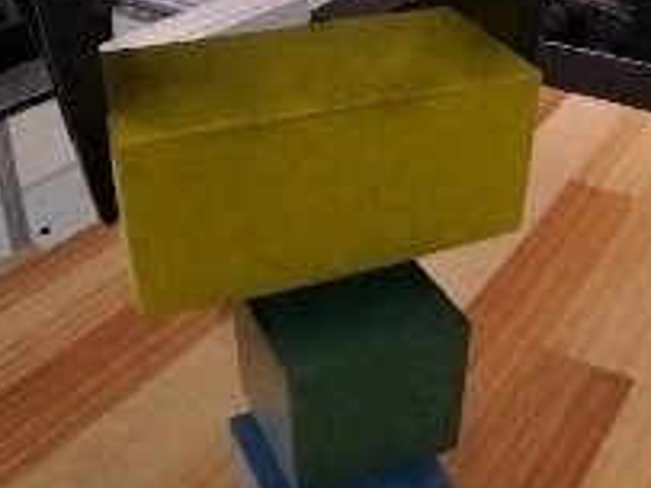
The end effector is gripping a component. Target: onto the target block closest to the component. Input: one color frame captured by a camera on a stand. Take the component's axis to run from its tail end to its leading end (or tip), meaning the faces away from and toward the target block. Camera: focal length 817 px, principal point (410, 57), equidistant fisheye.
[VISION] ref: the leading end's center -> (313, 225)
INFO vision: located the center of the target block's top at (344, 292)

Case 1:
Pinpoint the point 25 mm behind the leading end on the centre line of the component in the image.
(312, 82)

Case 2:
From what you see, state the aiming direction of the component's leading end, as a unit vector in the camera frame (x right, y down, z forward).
[-0.05, 0.91, 0.40]

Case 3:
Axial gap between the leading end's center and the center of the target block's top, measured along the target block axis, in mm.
6.9 mm

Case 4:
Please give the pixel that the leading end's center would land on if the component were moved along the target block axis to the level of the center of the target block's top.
(314, 260)

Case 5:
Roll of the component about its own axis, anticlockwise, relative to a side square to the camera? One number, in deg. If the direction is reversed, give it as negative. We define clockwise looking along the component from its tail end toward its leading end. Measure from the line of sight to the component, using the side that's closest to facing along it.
20

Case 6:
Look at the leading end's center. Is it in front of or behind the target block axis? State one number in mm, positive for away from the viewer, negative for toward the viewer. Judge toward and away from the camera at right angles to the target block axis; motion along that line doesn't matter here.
8.5

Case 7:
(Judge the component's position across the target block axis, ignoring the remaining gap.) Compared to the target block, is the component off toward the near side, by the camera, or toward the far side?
Toward the far side, 8.5 mm.

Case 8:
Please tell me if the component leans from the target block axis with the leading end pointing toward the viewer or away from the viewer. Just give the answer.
away

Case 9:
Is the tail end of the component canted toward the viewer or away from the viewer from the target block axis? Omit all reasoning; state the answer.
toward

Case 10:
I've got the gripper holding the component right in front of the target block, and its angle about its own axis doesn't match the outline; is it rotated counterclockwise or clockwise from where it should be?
It's rotated 2° clockwise from where it should be.
